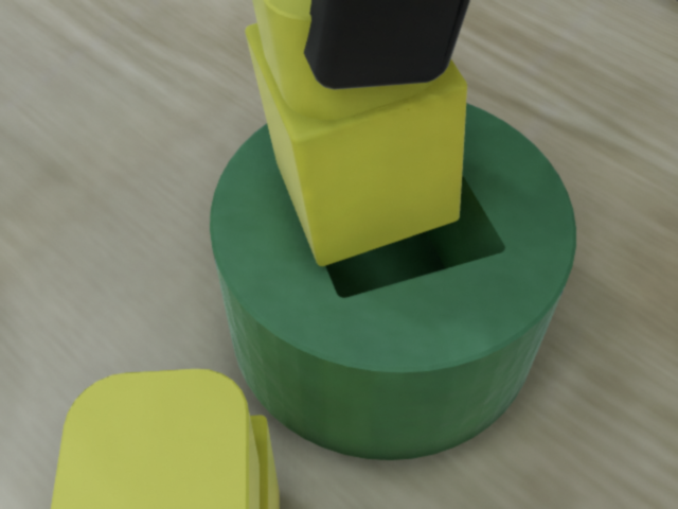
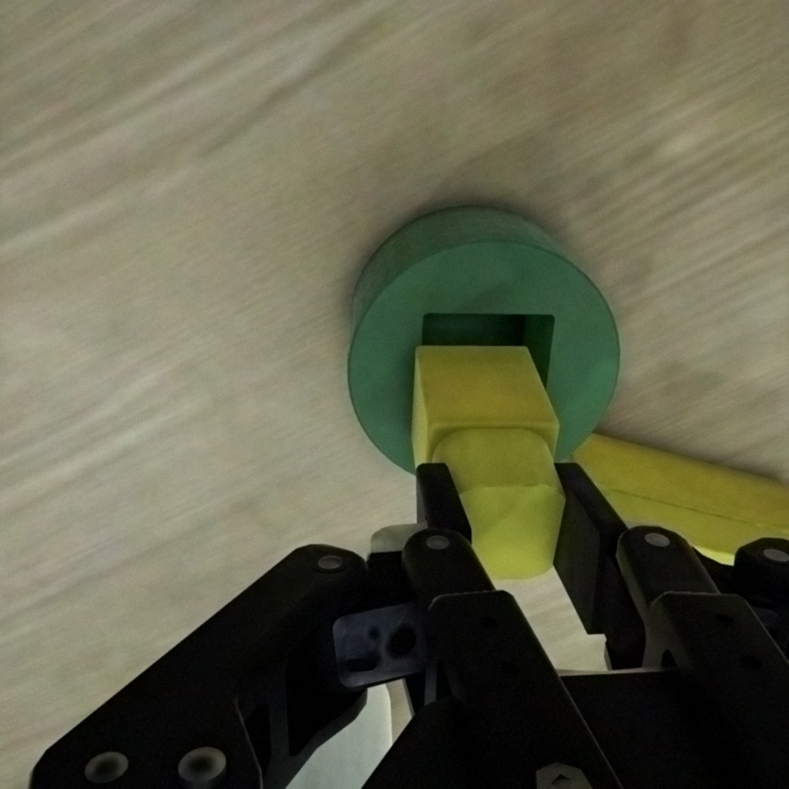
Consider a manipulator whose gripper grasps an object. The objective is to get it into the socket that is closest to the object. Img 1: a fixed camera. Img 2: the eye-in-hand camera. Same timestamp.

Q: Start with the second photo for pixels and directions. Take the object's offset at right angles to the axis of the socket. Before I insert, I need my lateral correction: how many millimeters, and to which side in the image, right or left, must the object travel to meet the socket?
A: 6.1 mm, right
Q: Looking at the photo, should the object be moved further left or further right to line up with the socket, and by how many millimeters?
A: Further right, 6.1 mm
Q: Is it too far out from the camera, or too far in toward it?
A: Too far out from the camera, 2.7 mm.
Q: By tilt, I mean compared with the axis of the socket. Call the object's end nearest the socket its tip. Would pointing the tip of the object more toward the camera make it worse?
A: Yes
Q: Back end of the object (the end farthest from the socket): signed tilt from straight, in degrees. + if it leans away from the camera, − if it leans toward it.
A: 6.0°
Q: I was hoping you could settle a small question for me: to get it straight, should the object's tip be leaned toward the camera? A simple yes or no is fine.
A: No
